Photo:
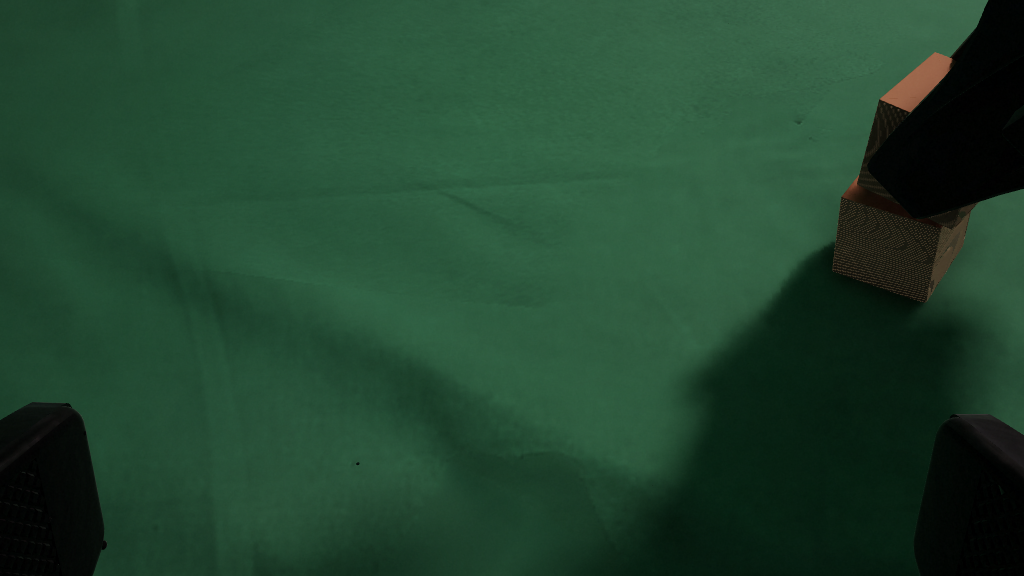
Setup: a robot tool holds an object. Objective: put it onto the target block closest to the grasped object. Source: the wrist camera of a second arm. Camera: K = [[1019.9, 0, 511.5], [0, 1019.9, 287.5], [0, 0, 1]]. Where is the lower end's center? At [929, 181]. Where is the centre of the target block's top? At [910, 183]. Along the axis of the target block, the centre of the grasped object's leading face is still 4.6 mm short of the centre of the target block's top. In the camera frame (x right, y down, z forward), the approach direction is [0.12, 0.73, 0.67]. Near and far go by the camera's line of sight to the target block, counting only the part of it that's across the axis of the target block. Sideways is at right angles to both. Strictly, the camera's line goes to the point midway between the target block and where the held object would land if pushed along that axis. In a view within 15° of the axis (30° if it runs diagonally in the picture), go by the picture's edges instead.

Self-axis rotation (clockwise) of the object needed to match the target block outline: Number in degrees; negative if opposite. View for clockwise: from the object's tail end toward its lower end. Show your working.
Across its lower end, its midline runs from [883, 159] to [978, 203]
Matched to the target block, that would run from [880, 162] to [981, 200]
So it's rolled about 7° clockwise
=> -7
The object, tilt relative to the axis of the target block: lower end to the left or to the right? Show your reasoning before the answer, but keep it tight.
Lower end at [929, 181]
10 mm back along its center line: [938, 153]
If it were straight, that would be at [935, 152]
The difference has a component of 3.8 px to the right
At about 3.83 px/mm, that's 3.8 / 3.83 = 1.0 mm
Its tail end leans asin(1.0 / 10) = 6° that way, so its lower end points to the left
=> Left
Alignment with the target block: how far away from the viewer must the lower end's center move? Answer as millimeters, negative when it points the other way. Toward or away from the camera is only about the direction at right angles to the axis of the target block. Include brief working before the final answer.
Lower end at [929, 181], target block at [910, 183]
Gap along the axis ≈ 4.6 mm
Pushed straight on, it lands at [927, 193]
Its miss has a component of 7.8 px toward the viewer
Scale that way ≈ 2.08 px/mm
Offset = 7.8 / 2.08 = 3.8 mm
=> 3.8
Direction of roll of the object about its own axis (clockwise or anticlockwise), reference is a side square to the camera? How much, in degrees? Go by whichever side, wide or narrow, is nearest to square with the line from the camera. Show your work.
Across its lower end, its midline runs from [883, 159] to [978, 203]
Square to the camera, that would run from [877, 167] to [983, 194]
So it's rolled about 17° clockwise
=> Clockwise, 17°
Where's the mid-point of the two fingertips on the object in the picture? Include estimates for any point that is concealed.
[920, 150]
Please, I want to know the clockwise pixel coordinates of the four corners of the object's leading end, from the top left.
[855, 184], [909, 135], [1003, 177], [952, 230]
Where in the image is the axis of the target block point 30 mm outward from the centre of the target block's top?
[926, 96]
